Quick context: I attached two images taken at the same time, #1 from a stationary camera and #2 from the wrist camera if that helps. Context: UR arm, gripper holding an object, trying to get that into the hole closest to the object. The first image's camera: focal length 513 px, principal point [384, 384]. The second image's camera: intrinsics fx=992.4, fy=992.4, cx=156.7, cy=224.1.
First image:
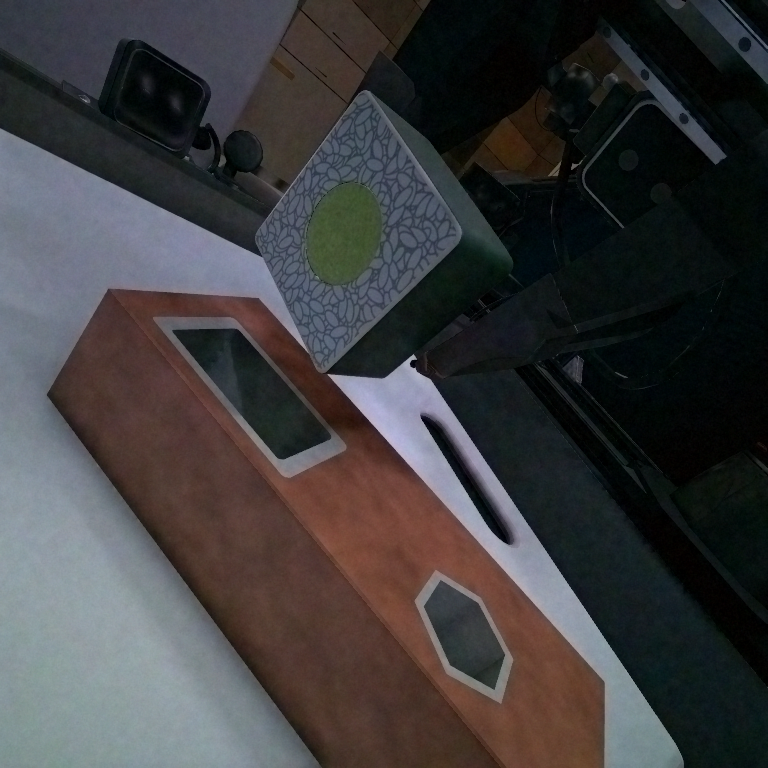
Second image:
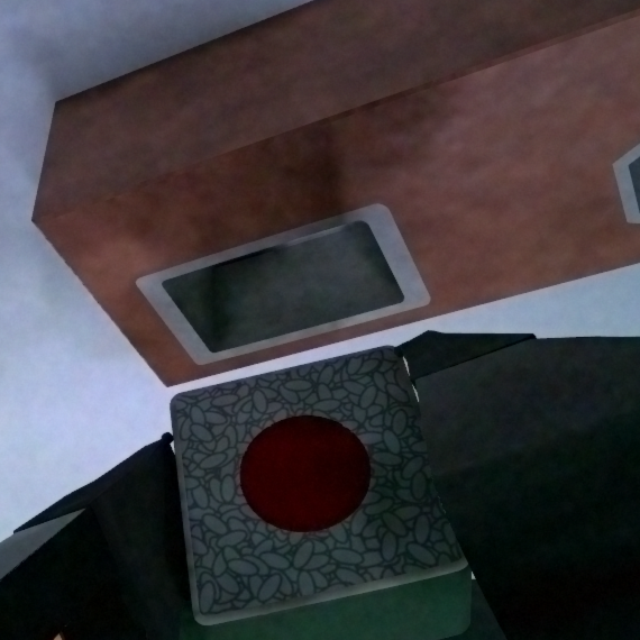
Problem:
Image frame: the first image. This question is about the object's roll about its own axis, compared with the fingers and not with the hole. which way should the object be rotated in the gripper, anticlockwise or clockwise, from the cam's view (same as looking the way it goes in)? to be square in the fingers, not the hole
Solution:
anticlockwise

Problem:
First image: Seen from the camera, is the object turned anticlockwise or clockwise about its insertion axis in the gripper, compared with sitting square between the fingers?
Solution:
Clockwise

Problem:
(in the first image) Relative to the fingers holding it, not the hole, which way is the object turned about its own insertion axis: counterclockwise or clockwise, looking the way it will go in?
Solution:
Clockwise

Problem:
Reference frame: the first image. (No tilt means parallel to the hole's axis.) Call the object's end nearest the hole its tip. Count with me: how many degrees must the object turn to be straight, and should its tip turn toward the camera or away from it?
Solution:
8 degrees, toward the camera.

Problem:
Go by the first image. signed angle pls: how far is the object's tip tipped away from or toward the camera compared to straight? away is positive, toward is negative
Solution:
+8°

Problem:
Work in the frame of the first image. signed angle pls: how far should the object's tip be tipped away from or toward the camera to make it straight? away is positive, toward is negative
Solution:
-8°

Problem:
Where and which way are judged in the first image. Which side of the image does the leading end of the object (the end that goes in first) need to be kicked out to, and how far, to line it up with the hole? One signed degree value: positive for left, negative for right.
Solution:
-5°

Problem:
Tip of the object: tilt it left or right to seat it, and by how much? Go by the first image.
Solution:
Right by 5°

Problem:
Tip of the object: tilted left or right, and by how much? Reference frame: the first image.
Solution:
Left by 5°

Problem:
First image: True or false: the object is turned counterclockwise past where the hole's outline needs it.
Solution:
False

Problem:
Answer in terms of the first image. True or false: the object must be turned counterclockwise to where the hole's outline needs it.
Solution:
True

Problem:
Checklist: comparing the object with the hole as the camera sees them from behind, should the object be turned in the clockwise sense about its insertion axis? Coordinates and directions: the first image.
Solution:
No
